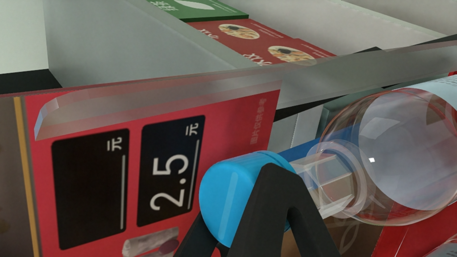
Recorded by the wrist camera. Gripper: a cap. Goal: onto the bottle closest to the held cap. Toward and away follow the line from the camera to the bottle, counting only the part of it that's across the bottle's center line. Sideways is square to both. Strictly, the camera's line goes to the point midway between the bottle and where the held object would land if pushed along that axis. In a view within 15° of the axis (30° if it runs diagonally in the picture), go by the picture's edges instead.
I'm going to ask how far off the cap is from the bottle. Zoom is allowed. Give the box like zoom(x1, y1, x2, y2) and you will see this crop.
zoom(140, 77, 320, 257)
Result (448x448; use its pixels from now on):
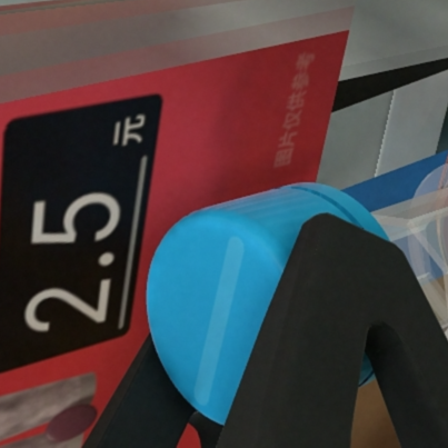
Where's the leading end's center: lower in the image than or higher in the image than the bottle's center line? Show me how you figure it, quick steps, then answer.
Leading end at [317, 286], bottle at [397, 288]
Gap along the axis ≈ 16.4 mm
Pushed straight on, it lands at [400, 255]
Its miss has a component of 29.5 px up in the image
Scale that way ≈ 6.77 px/mm
Offset = 29.5 / 6.77 = 4.4 mm
Final answer: Higher
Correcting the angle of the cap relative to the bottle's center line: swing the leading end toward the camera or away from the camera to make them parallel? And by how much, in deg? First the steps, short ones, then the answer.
If it were straight, the cap would be seen about 54° from end-on
It's seen about 41° from end-on
Its rear end leans 54 - 41 = 13° toward the camera, so its leading end points away from the camera
Final answer: Toward, 13°
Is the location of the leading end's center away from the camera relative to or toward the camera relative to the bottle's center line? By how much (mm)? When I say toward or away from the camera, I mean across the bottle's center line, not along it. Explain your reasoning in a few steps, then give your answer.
Leading end at [317, 286], bottle at [397, 288]
Gap along the axis ≈ 16.4 mm
Pushed straight on, it lands at [400, 255]
Its miss has a component of 15.4 px toward the camera
Scale that way ≈ 4.35 px/mm
Offset = 15.4 / 4.35 = 3.5 mm
Final answer: Toward, 3.5 mm
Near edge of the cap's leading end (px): [396, 254]
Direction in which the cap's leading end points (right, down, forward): [0.68, -0.12, 0.72]
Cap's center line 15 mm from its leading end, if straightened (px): [231, 317]
